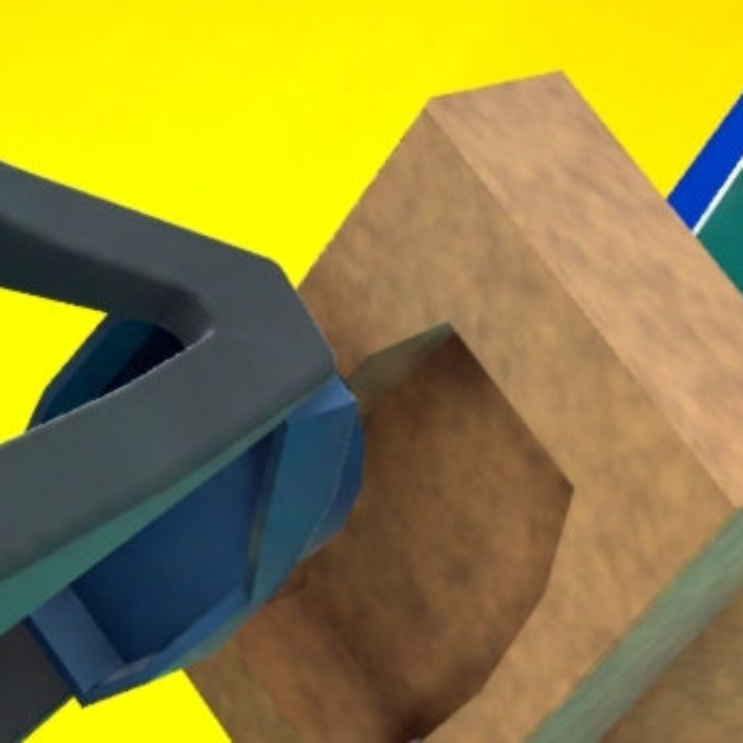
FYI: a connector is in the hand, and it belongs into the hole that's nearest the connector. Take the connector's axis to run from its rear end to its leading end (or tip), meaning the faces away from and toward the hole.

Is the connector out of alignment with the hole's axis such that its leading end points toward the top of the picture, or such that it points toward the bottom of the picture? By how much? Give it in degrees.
2 deg up

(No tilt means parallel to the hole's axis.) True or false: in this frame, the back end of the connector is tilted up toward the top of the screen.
False

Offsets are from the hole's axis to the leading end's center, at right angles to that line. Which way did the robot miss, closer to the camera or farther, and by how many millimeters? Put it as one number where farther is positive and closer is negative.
+5.9 mm

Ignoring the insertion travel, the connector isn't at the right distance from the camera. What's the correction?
Bring it closer to the camera.

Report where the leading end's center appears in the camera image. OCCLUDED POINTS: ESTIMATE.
(286, 443)

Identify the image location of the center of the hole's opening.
(385, 559)

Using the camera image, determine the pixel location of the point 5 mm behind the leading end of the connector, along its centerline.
(254, 455)

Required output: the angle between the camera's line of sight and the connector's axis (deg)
48

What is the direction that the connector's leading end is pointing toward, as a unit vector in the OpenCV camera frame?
[0.63, -0.22, 0.75]

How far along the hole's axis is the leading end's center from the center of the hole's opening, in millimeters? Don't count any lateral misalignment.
2.6 mm

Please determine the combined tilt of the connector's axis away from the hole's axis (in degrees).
2
